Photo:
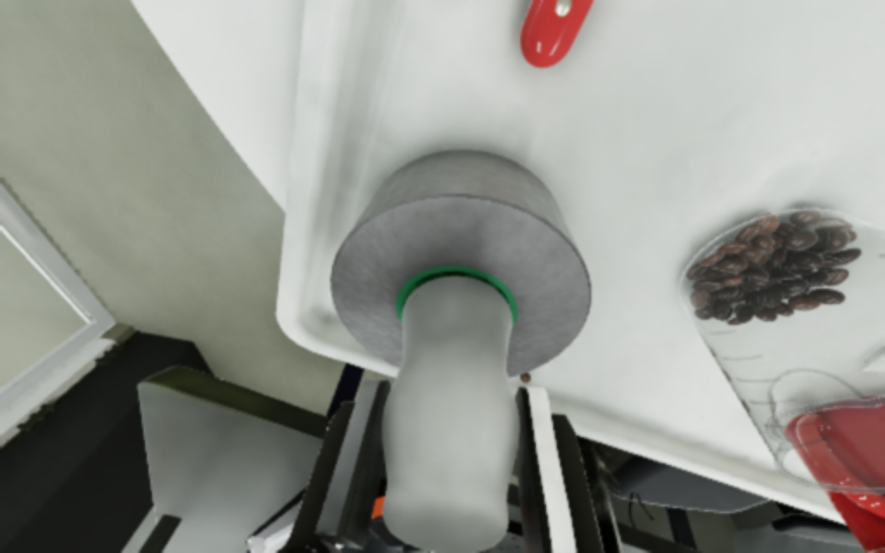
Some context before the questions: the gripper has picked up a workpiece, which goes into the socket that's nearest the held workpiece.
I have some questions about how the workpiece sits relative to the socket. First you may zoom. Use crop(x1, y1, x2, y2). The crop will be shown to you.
crop(290, 123, 720, 553)
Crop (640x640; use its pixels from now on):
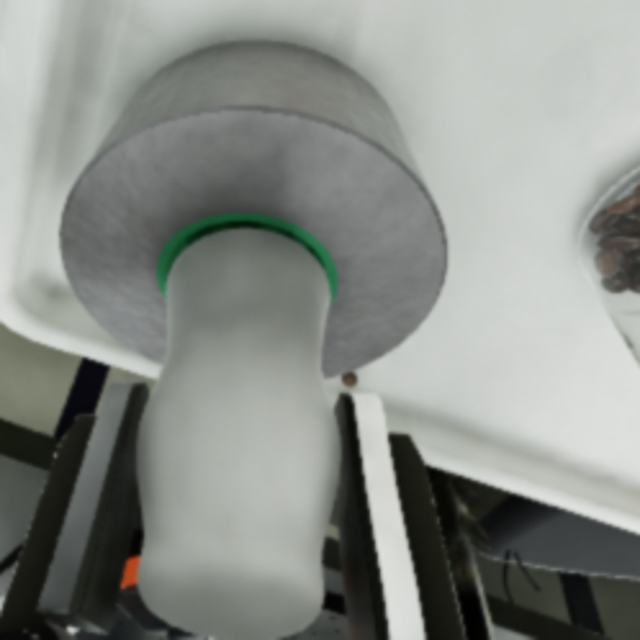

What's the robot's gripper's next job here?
Tilt the workpiece's tail end 7.5° to the far side, pivoting on its leading end. Move the workpiece 0.7 mm left. Then slide it straight in.
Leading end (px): (247, 296)
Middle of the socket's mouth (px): (245, 284)
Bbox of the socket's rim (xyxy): [165, 221, 328, 335]
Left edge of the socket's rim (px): (165, 277)
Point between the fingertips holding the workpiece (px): (240, 397)
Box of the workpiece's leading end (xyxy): [167, 227, 328, 352]
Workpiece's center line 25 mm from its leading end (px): (242, 367)
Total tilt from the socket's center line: 7.5°
